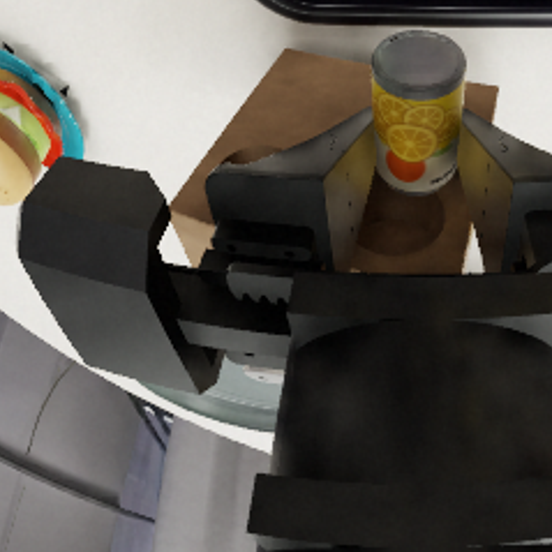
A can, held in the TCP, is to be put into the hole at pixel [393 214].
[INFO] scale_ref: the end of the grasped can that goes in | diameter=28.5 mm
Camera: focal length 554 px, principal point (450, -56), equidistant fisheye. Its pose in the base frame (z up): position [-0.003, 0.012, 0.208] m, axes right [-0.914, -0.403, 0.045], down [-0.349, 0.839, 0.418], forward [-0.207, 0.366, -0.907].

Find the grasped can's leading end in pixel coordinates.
(415, 170)
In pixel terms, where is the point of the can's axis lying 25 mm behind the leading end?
(417, 123)
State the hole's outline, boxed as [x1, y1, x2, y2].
[343, 176, 445, 256]
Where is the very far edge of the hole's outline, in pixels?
(395, 176)
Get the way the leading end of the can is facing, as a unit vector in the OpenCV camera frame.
[-0.06, 0.88, 0.47]
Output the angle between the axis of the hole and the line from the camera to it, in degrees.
37.4
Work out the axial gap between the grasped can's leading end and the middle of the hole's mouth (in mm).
1.6
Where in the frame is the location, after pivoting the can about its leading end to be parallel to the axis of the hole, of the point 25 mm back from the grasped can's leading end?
(417, 120)
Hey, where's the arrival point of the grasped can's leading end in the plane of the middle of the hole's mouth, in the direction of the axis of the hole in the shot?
(415, 173)
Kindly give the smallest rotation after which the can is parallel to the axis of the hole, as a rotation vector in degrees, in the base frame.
[3, 1, 0]
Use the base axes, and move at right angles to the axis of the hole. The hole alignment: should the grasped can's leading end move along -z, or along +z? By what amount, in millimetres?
18.8 mm +z
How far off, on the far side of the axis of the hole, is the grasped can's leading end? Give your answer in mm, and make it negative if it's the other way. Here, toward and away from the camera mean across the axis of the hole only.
+18.8
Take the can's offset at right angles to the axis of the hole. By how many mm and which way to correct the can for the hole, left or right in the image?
7.3 mm left
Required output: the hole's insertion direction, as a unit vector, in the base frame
[-0.35, 0.94, 0.00]
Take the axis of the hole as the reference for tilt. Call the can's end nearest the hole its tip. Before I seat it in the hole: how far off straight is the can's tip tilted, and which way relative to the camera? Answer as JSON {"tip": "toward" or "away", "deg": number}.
{"tip": "away", "deg": 3.5}
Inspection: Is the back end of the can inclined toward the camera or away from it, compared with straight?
The back end is inclined 3.5° toward the camera.
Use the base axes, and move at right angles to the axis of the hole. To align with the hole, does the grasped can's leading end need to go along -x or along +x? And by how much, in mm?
6.7 mm +x
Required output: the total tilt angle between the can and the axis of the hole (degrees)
3.5
